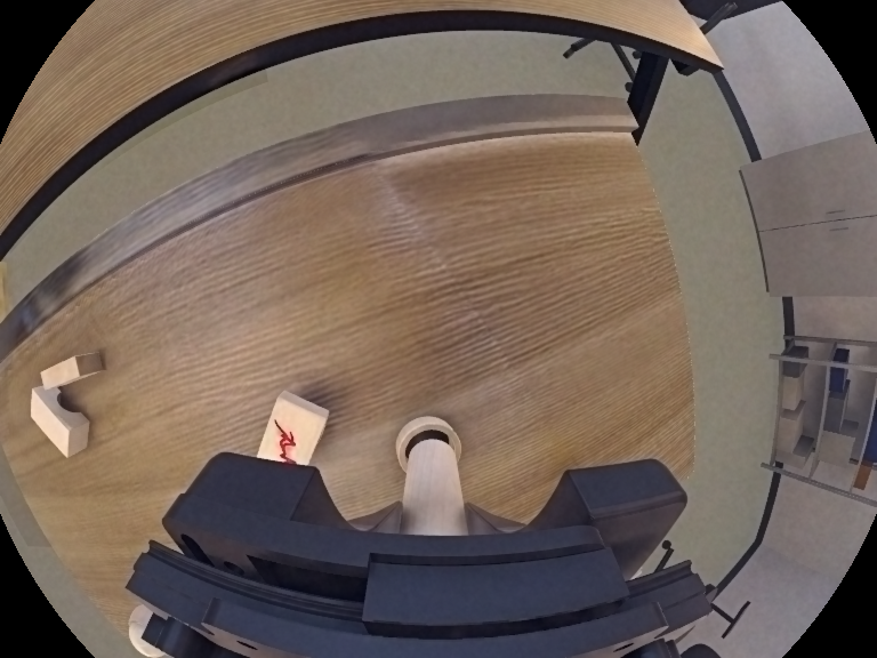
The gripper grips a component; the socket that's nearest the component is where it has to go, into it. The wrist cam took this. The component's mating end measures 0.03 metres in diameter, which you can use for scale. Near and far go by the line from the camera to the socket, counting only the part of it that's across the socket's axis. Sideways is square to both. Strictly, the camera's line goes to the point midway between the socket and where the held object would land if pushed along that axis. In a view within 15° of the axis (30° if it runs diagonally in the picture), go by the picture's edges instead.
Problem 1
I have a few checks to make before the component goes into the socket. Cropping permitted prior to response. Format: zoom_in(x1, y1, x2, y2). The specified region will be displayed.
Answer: zoom_in(380, 400, 560, 580)
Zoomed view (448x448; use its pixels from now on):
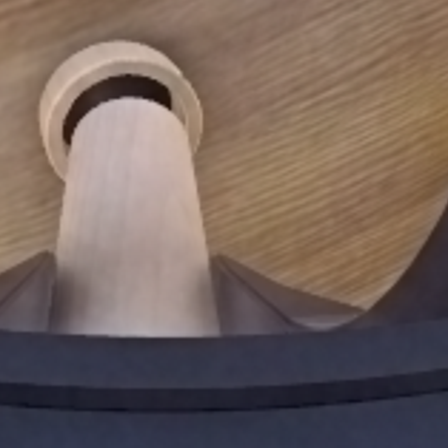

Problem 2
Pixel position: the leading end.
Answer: (130,150)

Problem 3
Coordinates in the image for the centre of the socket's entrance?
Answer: (125,132)

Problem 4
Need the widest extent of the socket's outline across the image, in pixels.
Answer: 128

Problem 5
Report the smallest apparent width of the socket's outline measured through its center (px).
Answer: 110

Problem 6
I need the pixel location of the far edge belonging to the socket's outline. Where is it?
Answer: (149,181)

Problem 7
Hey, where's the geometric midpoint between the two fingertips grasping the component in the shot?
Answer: (128,270)

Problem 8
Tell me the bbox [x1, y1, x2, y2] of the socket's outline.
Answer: [61, 74, 187, 187]

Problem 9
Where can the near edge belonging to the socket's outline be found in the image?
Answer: (99,80)

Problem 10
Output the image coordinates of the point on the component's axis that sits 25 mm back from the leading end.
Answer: (130,200)

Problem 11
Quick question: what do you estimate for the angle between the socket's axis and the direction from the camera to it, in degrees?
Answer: 27

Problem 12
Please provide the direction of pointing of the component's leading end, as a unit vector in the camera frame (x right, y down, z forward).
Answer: [-0.02, -0.09, 1.00]

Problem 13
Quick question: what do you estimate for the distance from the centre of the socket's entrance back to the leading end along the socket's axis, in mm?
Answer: 7.0

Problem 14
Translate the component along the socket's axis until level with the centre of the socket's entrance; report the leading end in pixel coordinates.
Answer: (124,139)

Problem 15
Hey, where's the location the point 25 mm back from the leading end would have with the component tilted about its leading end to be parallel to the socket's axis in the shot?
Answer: (152,195)

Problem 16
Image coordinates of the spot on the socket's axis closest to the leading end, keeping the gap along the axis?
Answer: (130,143)

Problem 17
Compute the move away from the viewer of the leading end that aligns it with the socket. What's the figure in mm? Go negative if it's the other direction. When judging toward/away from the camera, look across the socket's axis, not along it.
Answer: -1.7

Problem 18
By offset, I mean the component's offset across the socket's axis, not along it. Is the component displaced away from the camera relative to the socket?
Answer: Yes

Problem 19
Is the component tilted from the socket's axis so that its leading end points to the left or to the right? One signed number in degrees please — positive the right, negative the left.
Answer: 11

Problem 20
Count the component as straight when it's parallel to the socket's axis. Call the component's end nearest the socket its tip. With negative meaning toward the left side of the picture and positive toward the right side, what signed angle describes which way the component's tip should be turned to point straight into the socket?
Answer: -11°
